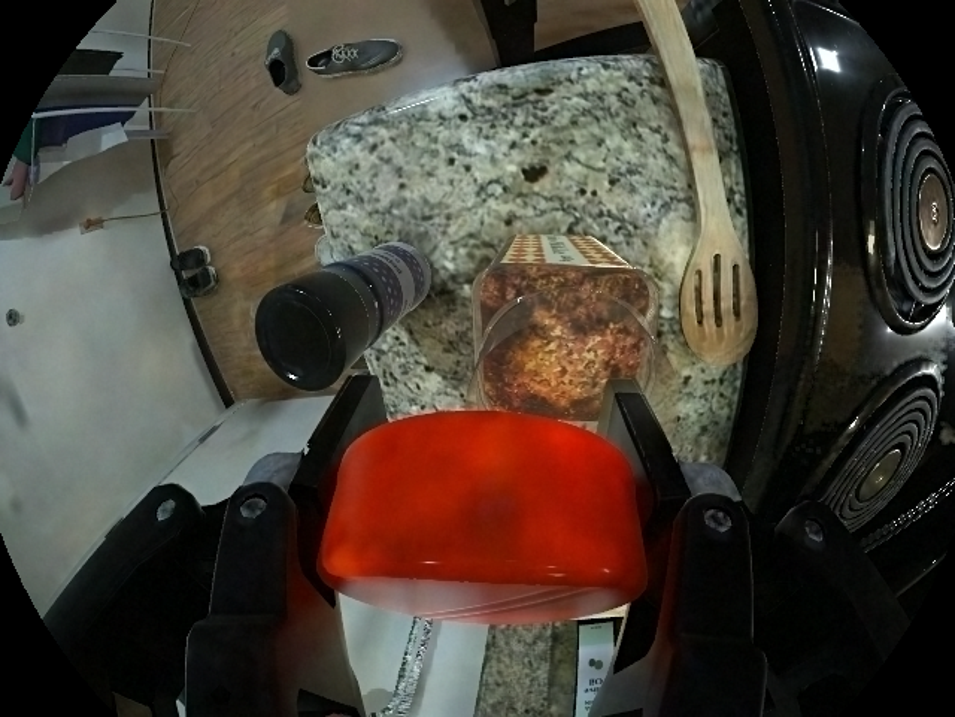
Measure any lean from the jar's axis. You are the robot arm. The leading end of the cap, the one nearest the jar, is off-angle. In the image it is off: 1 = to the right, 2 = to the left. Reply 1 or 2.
2
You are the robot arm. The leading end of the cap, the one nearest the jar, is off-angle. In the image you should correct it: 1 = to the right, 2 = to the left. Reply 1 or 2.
1
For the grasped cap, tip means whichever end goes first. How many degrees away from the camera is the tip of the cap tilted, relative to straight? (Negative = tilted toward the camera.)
-15°
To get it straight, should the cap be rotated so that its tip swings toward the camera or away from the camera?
Away from the camera
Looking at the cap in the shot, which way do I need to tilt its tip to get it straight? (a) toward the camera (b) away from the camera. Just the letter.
b
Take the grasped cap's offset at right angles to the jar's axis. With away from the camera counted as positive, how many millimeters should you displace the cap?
-5.7 mm
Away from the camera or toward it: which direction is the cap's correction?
Toward the camera.
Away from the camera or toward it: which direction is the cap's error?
Away from the camera.
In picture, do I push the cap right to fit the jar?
Yes
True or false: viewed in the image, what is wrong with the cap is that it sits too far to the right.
False
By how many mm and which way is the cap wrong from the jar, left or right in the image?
18.2 mm left
